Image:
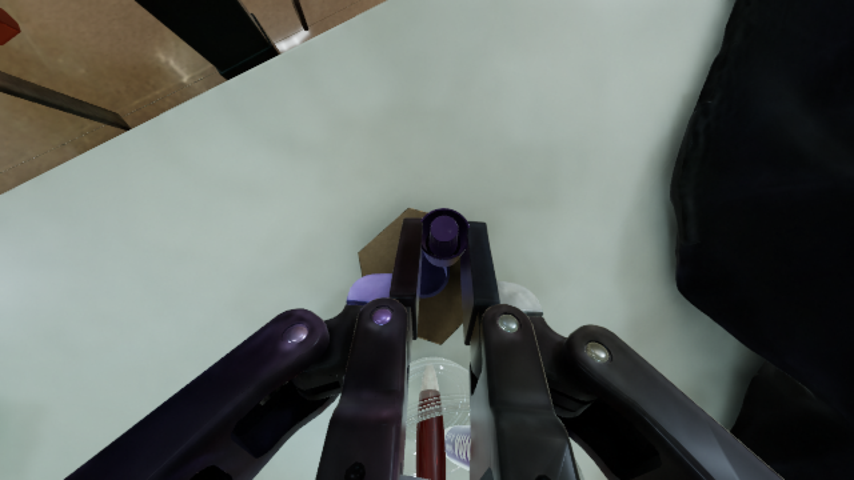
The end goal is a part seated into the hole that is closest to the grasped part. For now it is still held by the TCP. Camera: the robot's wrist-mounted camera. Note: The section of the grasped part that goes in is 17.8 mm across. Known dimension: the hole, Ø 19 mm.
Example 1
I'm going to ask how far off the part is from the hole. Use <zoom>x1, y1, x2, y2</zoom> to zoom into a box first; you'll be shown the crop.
<zoom>380, 180, 530, 330</zoom>
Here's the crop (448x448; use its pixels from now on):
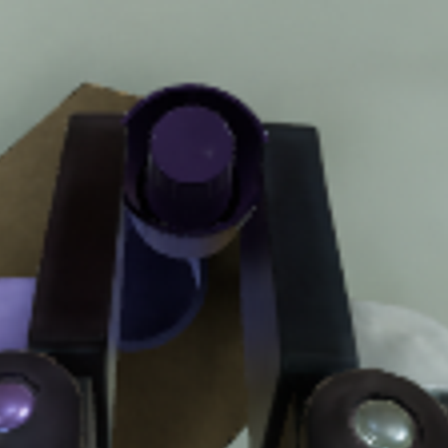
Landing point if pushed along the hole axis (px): [187, 207]
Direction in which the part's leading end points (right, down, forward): [0.04, 0.27, 0.96]
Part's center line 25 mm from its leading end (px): [190, 152]
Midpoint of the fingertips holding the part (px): [184, 179]
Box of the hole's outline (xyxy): [62, 206, 198, 341]
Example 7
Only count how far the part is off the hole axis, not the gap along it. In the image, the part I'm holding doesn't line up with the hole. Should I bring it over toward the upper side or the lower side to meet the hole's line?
lower
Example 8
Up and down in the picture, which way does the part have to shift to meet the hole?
Down
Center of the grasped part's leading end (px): [187, 205]
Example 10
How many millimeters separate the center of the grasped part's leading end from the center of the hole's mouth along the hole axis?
Can't tell exactly from nearly end-on: roughly 0 to 9 mm. A look from the side would help.
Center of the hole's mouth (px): [130, 272]
